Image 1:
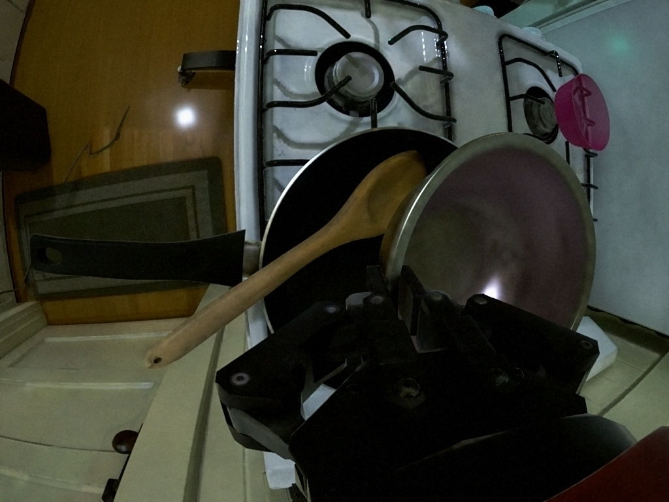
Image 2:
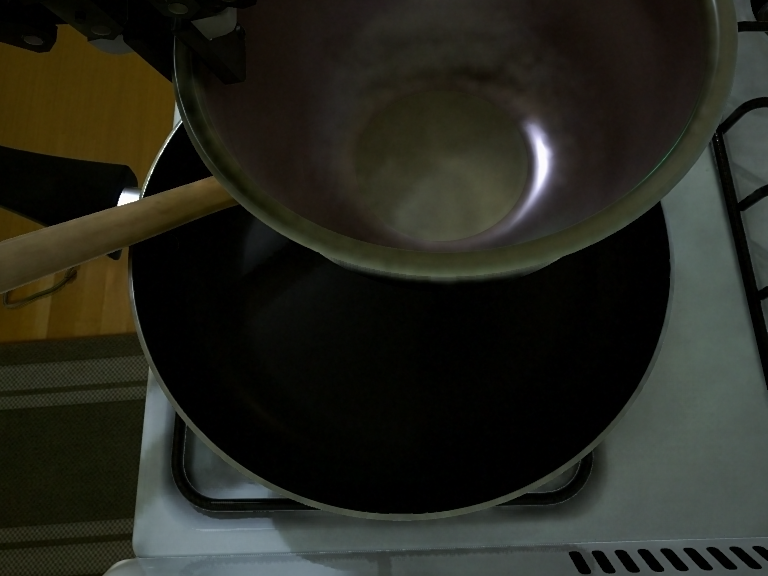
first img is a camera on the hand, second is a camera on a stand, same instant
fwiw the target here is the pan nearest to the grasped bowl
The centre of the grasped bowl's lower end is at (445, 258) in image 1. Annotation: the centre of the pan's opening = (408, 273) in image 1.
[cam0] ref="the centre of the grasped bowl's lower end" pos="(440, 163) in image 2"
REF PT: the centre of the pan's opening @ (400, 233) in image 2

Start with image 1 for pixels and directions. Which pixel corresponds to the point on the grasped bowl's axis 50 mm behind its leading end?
(481, 270)
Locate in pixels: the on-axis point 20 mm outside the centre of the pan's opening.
(418, 278)
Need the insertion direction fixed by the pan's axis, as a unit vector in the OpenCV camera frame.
[-0.25, -0.16, 0.96]
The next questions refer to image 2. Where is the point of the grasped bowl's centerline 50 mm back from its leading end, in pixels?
(442, 93)
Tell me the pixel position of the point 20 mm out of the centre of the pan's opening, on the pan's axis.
(400, 215)
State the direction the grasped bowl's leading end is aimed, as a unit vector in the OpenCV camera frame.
[0.07, 0.34, 0.94]
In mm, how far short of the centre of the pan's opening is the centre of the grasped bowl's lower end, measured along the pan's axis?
34 mm
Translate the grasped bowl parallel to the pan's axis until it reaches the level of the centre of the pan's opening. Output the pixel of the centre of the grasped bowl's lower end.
(435, 198)
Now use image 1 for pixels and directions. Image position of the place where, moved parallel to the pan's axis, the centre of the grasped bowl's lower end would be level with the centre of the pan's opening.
(425, 252)
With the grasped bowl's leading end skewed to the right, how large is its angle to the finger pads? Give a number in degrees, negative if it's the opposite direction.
-10
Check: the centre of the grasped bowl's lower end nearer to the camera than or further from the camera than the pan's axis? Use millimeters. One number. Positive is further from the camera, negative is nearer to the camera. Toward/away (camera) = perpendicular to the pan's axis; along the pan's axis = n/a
10
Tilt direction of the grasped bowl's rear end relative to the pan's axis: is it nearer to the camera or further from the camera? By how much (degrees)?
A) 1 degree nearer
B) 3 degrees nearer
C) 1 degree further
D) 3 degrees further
B
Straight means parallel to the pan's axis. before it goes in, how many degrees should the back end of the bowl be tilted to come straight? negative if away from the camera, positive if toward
-3°
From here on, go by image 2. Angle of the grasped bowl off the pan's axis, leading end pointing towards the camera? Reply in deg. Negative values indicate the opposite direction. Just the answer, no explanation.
1
